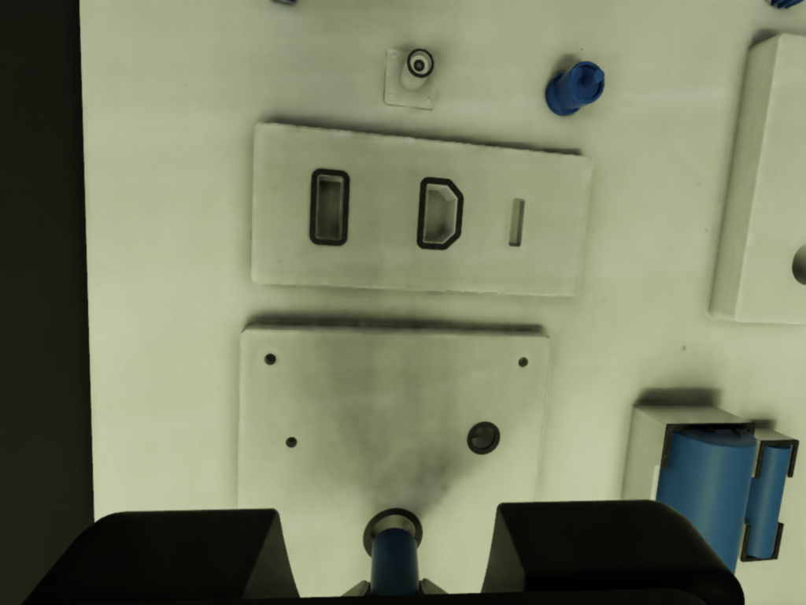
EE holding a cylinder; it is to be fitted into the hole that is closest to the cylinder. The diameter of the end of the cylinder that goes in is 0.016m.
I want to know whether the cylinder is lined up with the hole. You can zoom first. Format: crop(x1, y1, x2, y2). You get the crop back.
crop(300, 465, 440, 605)
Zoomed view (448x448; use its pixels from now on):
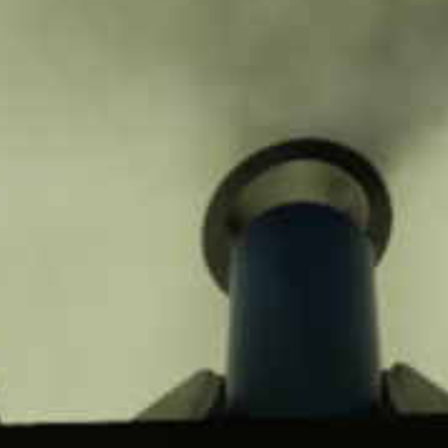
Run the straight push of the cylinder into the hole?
No. Swing the cylinder's back end 9.7° right, pivoting on its leading end. Then slide it straight in.
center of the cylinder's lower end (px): (302, 260)
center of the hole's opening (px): (298, 228)
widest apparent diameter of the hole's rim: 152 px
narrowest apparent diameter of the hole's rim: 131 px
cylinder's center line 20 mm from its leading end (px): (303, 407)
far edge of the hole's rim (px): (314, 293)
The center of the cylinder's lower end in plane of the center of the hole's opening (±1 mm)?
no
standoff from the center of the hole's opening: 5.0 mm
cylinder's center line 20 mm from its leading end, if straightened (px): (335, 393)
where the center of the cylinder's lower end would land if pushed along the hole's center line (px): (296, 232)
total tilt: 9.8°
